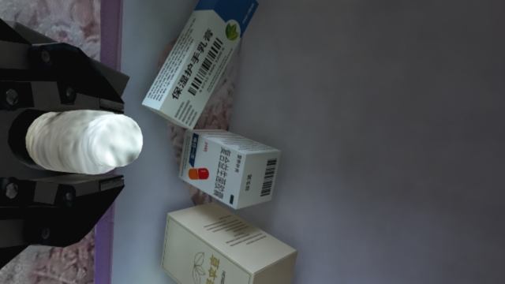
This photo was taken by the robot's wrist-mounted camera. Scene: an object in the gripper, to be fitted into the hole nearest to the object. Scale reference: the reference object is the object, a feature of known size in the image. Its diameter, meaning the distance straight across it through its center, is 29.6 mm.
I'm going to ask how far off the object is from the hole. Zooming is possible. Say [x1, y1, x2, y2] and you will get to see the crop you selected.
[0, 70, 210, 280]
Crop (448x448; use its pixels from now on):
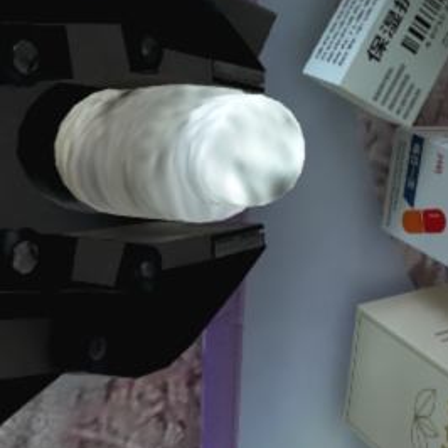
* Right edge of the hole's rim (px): x=185, y=126
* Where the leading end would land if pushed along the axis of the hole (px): x=114, y=145
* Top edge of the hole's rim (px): x=90, y=71
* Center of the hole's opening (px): x=107, y=143
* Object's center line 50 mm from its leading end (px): x=245, y=150
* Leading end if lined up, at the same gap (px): x=113, y=149
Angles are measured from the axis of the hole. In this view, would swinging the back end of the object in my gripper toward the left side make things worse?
No
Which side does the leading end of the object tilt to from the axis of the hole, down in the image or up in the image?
Down
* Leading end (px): x=121, y=151
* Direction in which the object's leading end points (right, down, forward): [-0.82, 0.00, 0.57]
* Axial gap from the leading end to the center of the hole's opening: 6 mm
